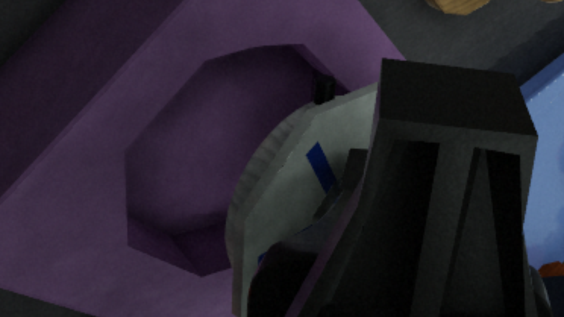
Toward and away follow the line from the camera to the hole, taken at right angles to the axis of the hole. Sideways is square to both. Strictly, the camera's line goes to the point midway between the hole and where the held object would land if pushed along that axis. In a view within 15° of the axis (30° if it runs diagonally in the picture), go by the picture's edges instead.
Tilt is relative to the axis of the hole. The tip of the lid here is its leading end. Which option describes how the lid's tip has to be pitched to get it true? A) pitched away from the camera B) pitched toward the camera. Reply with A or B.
A

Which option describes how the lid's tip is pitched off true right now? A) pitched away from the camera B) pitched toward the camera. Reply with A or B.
B

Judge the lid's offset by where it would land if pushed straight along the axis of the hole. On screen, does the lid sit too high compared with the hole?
Yes

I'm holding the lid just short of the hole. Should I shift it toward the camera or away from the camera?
I should shift it toward the camera.

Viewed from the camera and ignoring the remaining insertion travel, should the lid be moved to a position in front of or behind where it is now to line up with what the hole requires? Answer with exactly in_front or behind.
in_front

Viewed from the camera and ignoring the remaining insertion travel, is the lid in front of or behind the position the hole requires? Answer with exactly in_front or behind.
behind

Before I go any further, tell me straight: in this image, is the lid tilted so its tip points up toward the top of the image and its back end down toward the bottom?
No
